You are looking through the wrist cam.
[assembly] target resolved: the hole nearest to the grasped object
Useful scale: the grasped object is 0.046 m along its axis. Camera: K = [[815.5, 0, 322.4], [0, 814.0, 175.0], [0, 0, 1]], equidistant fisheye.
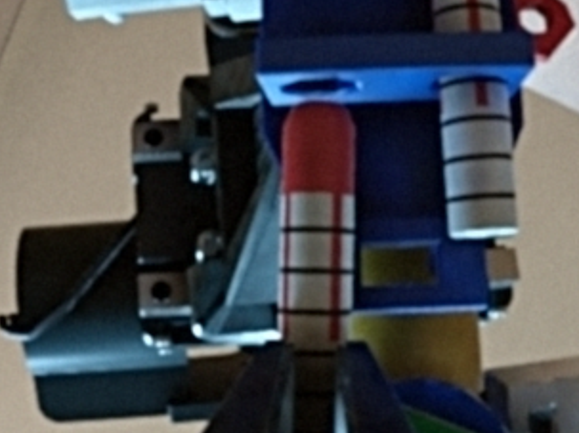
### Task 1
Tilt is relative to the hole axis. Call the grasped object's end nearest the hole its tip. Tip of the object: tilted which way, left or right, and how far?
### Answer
3.5° to the right
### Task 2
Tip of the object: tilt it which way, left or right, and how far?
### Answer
3.5° to the left
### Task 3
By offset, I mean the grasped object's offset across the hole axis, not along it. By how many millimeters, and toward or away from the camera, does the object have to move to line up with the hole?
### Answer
3.0 mm away from the camera.
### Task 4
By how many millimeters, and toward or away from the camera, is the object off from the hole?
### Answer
3.0 mm toward the camera.
